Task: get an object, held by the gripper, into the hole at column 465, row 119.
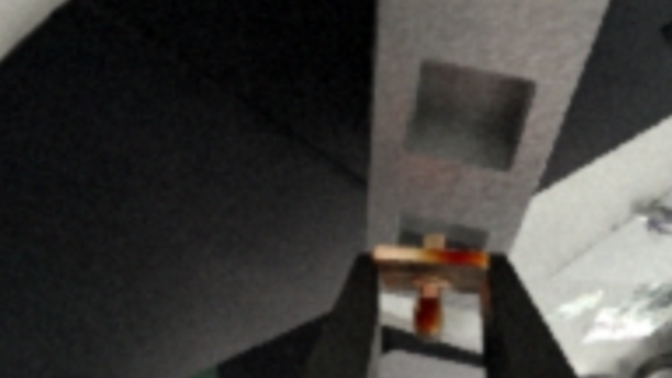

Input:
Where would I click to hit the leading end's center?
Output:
[434, 237]
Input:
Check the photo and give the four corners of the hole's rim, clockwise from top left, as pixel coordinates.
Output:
[414, 55], [539, 81], [509, 173], [403, 150]
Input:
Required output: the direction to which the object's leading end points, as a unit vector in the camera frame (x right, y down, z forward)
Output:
[0.08, -0.95, 0.30]
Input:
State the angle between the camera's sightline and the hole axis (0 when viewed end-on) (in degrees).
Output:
50°
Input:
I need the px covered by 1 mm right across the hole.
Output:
5.6
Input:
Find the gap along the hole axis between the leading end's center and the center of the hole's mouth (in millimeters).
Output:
14.7 mm
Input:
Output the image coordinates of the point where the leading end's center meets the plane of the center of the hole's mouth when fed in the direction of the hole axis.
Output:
[448, 175]
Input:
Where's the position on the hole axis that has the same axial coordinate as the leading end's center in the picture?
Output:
[451, 184]
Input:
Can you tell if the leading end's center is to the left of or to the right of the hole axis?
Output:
left
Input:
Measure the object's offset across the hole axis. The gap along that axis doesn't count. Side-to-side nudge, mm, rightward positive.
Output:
1.0 mm
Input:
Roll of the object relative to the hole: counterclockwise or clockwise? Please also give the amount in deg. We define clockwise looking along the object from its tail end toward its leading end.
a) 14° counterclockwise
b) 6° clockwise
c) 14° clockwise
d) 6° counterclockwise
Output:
d
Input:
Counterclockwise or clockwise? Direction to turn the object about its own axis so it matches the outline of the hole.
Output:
clockwise
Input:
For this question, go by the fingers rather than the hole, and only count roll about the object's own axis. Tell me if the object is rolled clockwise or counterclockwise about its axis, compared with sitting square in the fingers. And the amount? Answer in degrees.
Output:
counterclockwise, 5°
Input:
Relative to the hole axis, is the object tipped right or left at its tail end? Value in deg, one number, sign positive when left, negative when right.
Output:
-8
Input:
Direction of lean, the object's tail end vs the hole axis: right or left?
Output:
right
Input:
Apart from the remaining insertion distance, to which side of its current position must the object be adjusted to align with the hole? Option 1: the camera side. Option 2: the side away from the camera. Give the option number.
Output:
1
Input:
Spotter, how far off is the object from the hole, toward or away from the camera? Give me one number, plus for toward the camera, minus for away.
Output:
-18.0 mm
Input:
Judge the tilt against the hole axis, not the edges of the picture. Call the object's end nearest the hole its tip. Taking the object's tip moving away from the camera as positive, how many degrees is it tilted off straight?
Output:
-15°
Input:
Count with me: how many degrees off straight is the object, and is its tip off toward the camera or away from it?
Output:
15 degrees, toward the camera.
